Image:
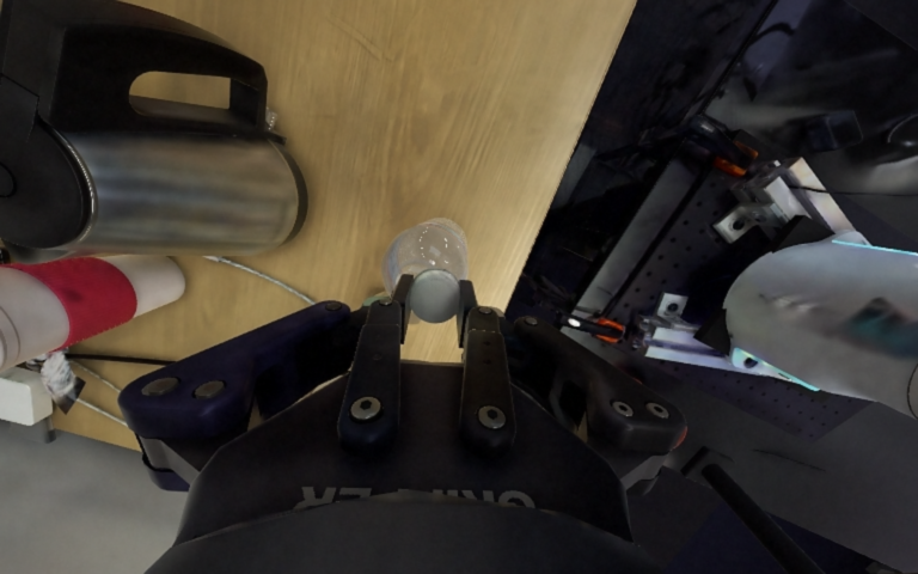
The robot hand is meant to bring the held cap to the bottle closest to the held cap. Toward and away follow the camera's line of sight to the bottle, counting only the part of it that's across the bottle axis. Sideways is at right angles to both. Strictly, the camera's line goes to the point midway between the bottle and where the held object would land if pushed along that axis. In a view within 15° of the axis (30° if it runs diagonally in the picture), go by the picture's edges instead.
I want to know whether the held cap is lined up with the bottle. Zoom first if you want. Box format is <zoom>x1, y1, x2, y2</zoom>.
<zoom>360, 220, 520, 380</zoom>
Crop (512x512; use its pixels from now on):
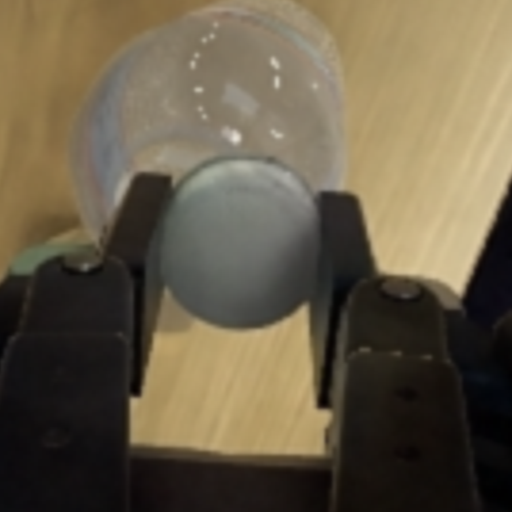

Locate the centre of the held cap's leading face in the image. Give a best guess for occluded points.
(242, 231)

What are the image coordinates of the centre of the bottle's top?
(173, 218)

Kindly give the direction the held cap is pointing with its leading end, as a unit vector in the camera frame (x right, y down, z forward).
[-0.07, -0.31, 0.95]

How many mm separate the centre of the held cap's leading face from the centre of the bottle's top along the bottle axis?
6.3 mm

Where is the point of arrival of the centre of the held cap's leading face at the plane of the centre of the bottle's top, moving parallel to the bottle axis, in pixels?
(246, 221)

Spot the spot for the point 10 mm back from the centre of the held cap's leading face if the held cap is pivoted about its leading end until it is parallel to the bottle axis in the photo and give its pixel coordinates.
(236, 250)

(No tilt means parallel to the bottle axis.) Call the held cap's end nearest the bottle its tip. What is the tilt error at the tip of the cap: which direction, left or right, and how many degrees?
Left, 5°

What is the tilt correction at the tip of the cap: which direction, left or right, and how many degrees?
Right, 5°

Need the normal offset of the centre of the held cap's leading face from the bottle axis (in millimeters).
13.3 mm
